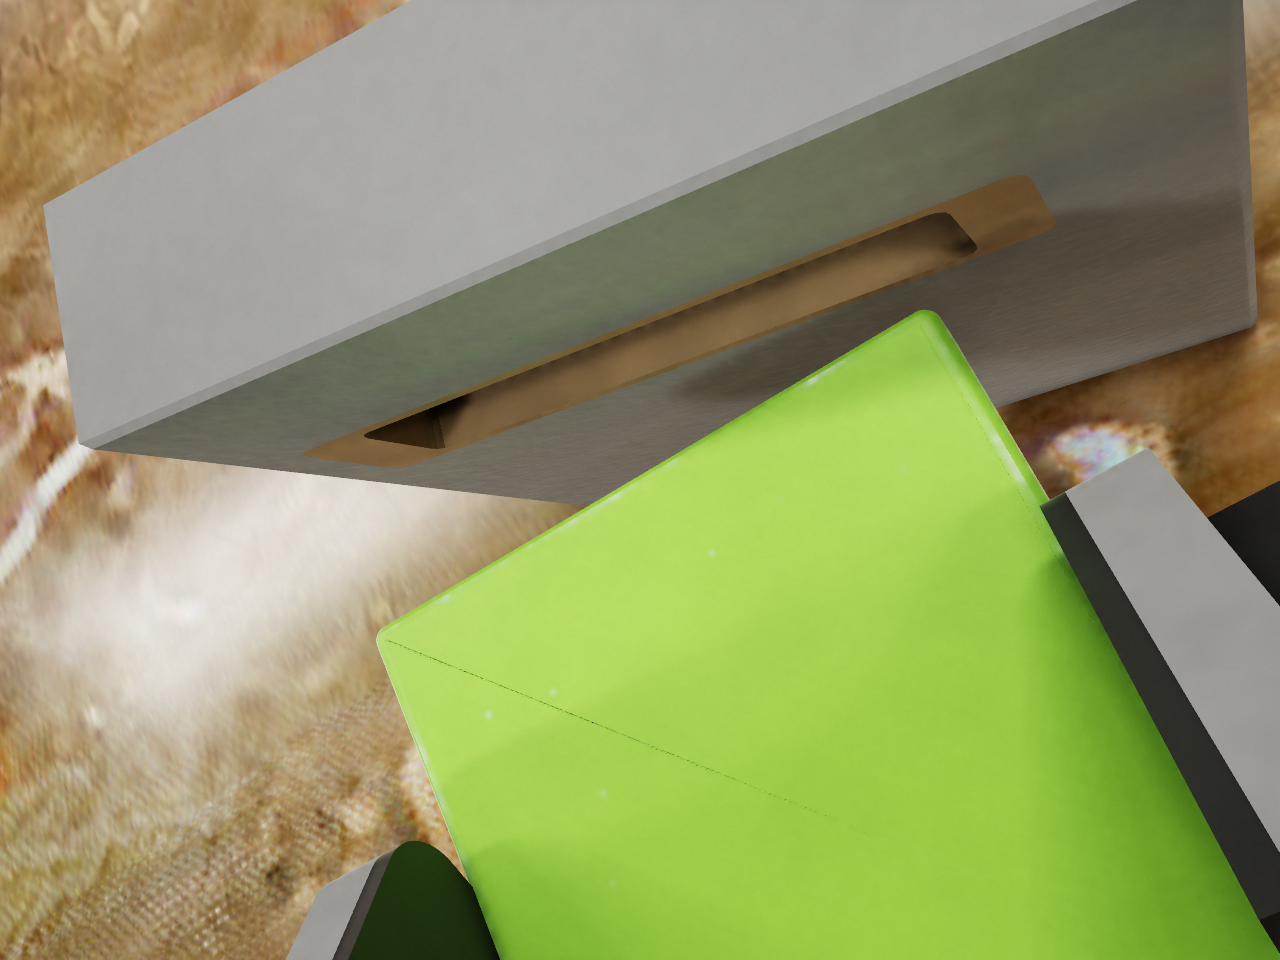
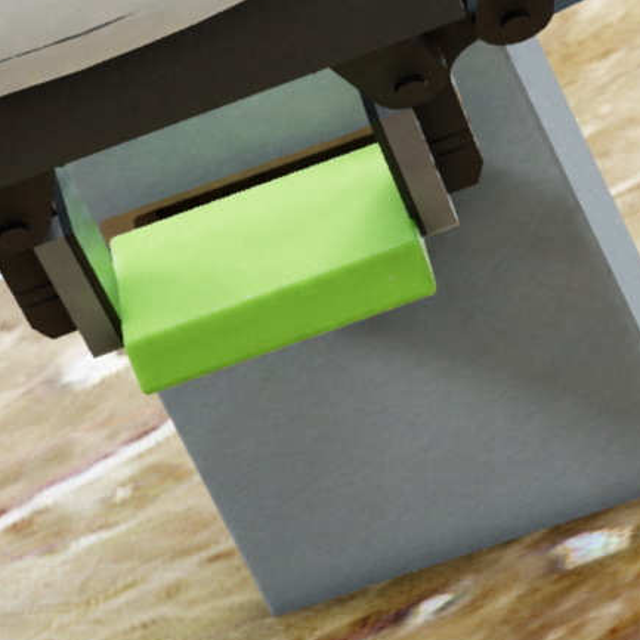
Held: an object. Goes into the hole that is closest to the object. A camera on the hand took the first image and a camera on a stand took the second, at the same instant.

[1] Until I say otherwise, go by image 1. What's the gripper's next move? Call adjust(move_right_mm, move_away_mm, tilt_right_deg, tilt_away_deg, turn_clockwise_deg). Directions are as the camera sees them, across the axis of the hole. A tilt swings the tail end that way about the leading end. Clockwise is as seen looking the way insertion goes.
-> adjust(2.6, 3.5, -11, 8, -5)

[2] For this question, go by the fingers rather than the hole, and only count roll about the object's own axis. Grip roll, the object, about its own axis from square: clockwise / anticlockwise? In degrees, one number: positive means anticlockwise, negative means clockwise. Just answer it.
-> 0
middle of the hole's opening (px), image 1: [653, 348]
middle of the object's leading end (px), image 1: [652, 487]
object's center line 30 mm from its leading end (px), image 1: [833, 871]
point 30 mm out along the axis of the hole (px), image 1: [745, 723]
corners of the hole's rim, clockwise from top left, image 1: [356, 436], [945, 208], [981, 250], [441, 450]
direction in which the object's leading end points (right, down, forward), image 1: [-0.40, -0.86, 0.32]
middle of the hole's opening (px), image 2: [285, 199]
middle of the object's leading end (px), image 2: [259, 213]
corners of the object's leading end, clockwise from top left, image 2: [107, 237], [391, 135], [411, 189], [128, 290]
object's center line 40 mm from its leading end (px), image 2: [274, 300]
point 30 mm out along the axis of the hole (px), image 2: [260, 287]
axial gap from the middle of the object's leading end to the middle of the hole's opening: 1.2 cm
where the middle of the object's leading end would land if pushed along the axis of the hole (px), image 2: [268, 180]
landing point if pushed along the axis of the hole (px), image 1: [618, 343]

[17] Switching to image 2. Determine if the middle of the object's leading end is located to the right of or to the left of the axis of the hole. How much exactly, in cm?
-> left, 0.3 cm

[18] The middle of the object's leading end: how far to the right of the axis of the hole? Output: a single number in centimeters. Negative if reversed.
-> -0.3

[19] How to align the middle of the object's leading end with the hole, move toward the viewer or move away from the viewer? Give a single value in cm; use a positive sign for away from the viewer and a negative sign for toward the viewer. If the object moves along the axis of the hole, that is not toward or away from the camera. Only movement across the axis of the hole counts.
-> 0.3
